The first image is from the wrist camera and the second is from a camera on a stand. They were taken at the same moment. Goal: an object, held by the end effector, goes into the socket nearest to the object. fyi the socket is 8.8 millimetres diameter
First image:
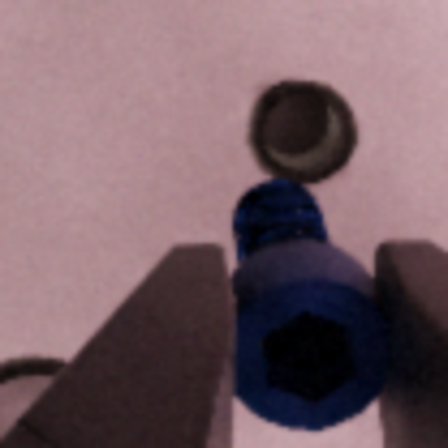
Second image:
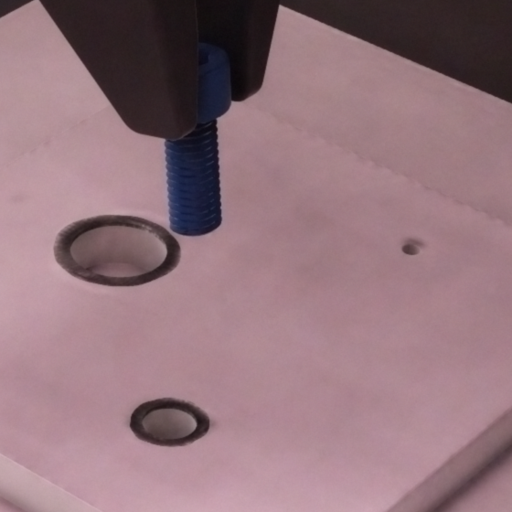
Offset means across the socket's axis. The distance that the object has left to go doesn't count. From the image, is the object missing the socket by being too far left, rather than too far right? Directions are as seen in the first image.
Yes

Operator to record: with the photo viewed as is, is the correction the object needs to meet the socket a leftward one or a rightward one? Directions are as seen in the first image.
Rightward

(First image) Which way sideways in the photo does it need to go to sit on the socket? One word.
right

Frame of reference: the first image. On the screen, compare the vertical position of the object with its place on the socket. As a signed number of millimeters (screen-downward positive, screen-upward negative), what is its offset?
+2.0 mm

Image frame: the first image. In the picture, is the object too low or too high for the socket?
It's too low in the picture.

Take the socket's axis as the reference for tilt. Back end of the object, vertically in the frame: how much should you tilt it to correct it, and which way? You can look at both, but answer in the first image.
8°, up
